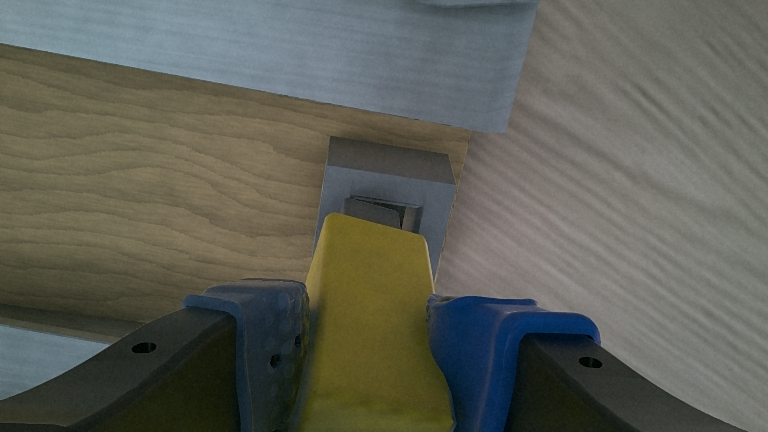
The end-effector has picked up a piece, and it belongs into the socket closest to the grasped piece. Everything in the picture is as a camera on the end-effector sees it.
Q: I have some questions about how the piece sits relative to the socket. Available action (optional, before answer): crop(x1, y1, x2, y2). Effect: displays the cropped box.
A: crop(250, 130, 500, 380)
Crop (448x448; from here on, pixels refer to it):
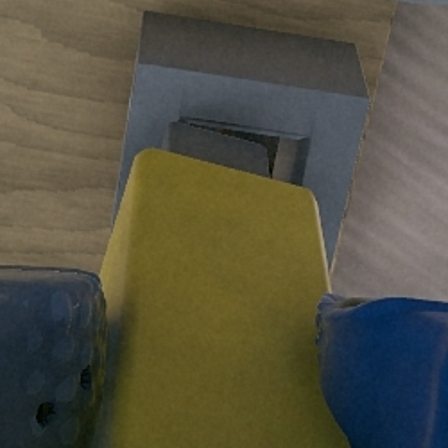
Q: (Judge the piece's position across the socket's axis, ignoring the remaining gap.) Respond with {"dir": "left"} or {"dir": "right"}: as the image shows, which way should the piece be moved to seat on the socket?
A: {"dir": "right"}
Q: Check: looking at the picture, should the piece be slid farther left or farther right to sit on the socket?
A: Farther right
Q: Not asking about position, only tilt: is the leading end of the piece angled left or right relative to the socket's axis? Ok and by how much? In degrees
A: 0°
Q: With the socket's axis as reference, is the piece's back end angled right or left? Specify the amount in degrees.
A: 0°
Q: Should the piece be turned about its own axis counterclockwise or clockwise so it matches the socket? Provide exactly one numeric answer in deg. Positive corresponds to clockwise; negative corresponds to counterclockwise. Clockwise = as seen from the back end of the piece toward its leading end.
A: -7
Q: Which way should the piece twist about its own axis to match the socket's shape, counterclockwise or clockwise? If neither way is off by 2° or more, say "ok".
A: Counterclockwise
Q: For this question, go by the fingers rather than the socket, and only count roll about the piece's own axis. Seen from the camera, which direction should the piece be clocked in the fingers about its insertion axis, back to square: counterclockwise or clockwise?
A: counterclockwise
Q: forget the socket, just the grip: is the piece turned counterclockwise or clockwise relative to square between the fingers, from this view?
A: clockwise
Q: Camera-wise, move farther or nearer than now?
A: Farther
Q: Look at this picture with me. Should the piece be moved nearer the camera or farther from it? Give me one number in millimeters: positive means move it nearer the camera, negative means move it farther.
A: -3 mm
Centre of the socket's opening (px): (234, 185)
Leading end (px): (204, 166)
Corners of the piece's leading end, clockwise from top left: (173, 116), (260, 139), (233, 215), (148, 193)
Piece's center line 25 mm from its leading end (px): (204, 272)
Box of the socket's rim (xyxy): [164, 120, 307, 247]
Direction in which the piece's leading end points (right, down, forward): [-0.03, -0.43, 0.90]
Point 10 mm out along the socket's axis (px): (236, 224)
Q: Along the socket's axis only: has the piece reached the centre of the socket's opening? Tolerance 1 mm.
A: Yes
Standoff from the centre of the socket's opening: 1 mm
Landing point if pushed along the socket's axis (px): (204, 164)
